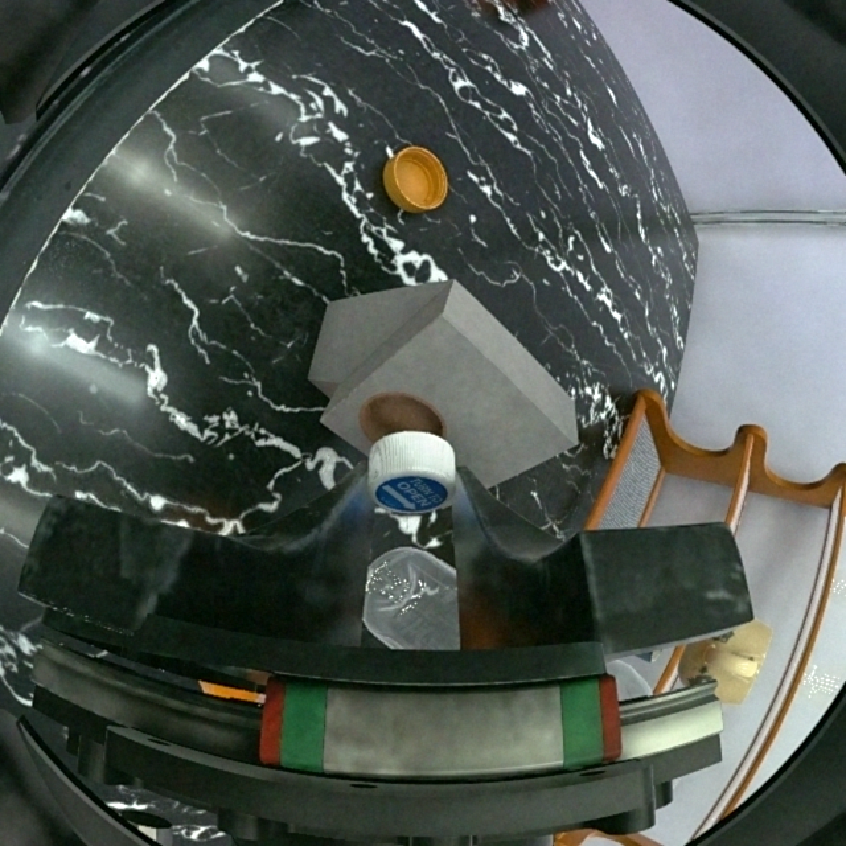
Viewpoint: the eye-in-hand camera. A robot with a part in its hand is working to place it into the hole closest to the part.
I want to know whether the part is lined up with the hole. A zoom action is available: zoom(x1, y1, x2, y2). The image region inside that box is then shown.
zoom(330, 340, 530, 540)
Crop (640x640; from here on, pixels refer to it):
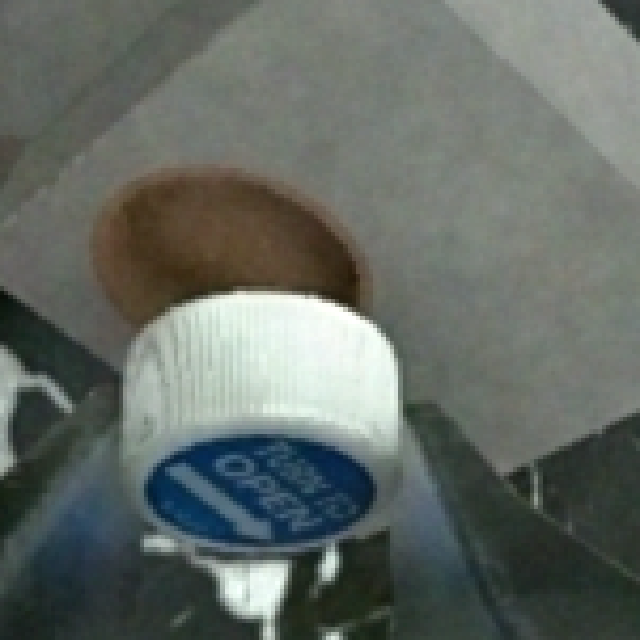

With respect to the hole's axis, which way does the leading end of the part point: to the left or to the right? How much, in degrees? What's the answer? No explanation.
13.0° left

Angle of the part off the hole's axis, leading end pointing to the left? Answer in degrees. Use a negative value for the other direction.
13.0

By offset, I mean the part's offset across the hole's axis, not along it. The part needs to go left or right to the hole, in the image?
Left

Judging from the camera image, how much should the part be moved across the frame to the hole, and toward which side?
6.7 mm toward the left

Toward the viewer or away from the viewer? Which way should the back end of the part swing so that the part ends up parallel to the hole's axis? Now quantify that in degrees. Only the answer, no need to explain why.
3.6° toward
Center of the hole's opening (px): (229,278)
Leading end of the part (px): (261,373)
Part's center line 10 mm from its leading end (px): (260,449)
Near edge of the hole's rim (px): (256,184)
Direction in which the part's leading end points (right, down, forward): [-0.01, -0.77, 0.63]
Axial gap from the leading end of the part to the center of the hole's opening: 11.8 mm
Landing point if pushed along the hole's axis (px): (282,299)
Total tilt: 13.5°
